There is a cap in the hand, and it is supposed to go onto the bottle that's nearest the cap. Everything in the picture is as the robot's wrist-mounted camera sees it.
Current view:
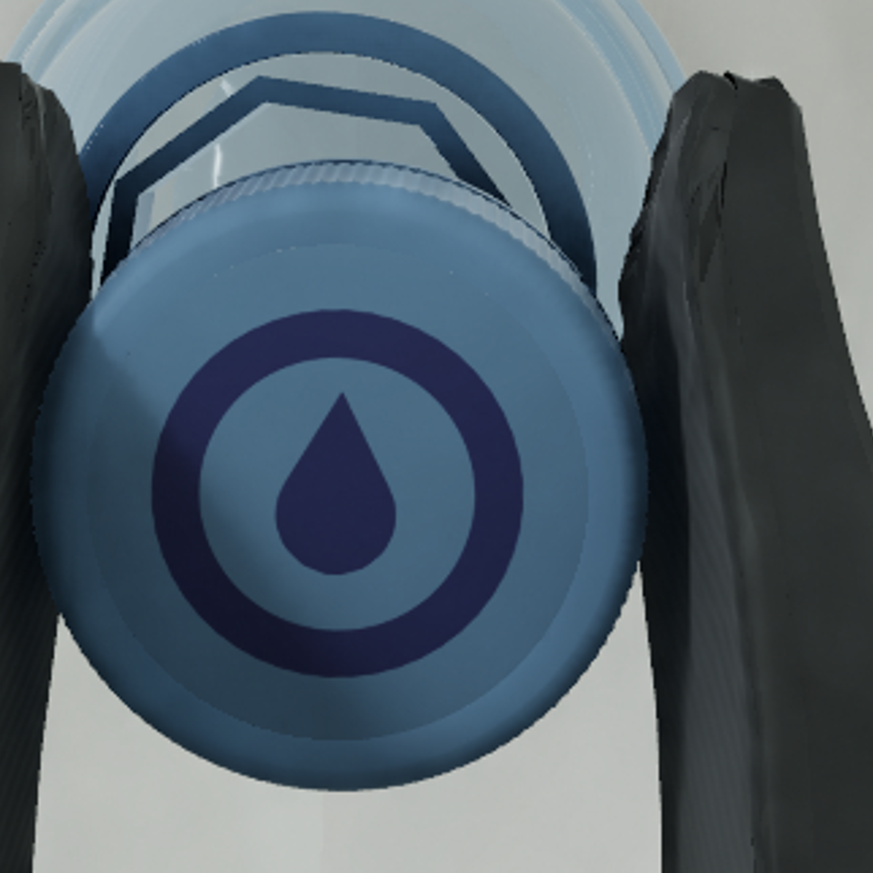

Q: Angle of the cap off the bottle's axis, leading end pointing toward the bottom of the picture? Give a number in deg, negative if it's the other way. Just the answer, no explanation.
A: -2.7

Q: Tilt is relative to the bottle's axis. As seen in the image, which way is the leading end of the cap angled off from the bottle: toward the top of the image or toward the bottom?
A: top

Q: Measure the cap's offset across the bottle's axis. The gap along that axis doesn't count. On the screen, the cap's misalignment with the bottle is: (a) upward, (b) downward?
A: (b) downward

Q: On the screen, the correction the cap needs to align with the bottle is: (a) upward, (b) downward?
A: (a) upward

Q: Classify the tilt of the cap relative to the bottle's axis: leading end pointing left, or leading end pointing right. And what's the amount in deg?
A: right, 1.1°

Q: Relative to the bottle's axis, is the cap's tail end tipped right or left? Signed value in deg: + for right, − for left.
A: -1.1
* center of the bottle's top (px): (312, 301)
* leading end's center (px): (347, 447)
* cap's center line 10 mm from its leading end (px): (339, 481)
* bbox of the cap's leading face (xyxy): [60, 158, 637, 730]
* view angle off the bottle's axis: 4.5°
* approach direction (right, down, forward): [0.02, -0.04, 1.00]
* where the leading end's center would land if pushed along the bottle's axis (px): (348, 439)
